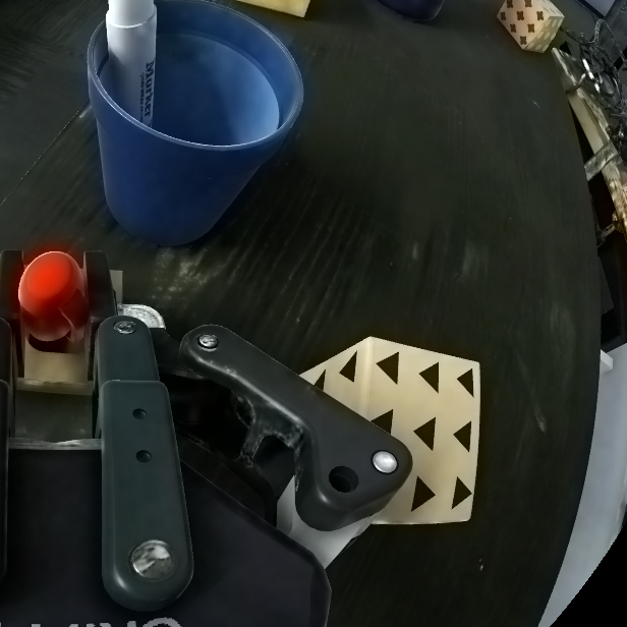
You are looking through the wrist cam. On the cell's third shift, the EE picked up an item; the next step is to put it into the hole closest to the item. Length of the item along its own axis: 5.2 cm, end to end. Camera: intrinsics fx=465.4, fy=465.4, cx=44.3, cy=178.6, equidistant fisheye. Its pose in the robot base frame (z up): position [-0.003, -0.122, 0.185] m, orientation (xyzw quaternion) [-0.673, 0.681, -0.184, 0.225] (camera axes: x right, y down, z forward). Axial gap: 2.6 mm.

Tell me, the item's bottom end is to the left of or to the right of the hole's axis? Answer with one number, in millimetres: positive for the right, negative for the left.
0.0
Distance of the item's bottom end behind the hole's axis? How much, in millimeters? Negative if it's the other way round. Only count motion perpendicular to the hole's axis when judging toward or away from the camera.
2.0
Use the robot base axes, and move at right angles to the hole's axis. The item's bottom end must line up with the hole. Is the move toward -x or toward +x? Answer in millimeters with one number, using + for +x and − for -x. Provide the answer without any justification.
-2.0
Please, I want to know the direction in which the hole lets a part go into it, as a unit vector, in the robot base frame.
[0.00, 0.00, -1.00]
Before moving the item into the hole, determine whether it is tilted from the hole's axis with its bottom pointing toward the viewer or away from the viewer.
Away
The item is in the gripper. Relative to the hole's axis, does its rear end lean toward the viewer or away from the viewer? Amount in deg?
6° toward
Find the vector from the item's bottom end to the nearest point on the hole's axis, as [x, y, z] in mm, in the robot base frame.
[-2.0, -0.2, 0.0]
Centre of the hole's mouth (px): [59, 325]
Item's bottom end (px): [58, 317]
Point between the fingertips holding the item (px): [54, 276]
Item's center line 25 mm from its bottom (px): [56, 301]
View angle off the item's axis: 11°
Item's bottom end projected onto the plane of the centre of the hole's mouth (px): [58, 319]
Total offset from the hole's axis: 2.0 mm
